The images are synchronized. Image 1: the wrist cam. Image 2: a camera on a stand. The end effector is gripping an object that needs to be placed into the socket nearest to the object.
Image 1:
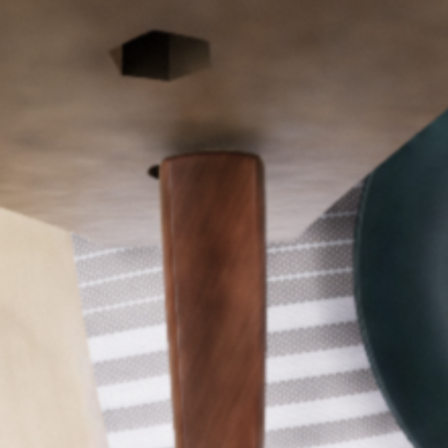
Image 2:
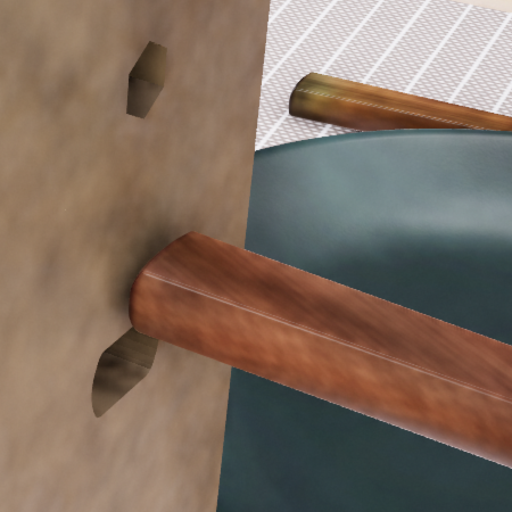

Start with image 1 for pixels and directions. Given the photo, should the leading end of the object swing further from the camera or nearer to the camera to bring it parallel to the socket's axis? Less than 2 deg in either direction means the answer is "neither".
neither
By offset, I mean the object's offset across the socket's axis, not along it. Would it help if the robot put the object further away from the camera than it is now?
Yes
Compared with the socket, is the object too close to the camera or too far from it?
Too close
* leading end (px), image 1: [211, 152]
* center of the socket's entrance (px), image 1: [195, 170]
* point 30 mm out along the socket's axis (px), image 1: [200, 329]
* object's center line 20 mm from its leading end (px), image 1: [215, 274]
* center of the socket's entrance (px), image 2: [126, 363]
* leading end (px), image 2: [149, 275]
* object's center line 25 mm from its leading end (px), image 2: [321, 336]
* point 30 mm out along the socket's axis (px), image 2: [330, 440]
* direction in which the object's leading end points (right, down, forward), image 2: [-0.82, -0.33, 0.46]
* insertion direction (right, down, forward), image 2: [-0.82, -0.33, 0.47]
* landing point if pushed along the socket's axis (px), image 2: [145, 273]
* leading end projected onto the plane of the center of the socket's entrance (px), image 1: [211, 148]
